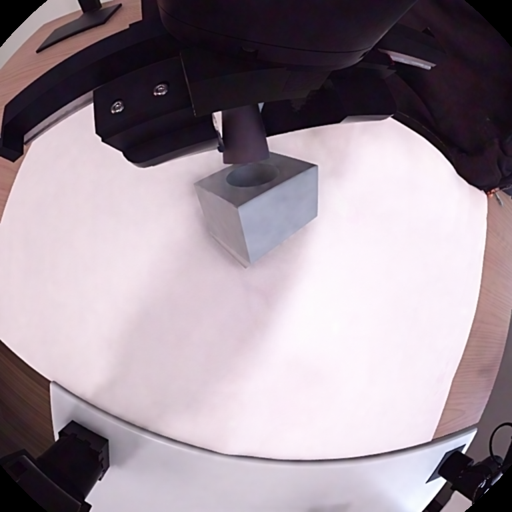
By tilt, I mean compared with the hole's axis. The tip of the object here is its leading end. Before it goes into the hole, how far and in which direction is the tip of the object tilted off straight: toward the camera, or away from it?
12° toward the camera
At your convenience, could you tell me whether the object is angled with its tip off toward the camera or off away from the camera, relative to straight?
Toward
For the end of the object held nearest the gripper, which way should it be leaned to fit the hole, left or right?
left
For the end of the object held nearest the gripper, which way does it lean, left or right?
right
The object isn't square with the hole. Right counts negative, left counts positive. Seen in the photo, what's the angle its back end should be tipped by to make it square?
3°
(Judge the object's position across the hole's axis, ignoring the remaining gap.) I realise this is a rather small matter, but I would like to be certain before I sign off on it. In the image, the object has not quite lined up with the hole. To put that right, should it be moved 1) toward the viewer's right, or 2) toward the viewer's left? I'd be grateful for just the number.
1
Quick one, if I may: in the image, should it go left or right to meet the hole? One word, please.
right
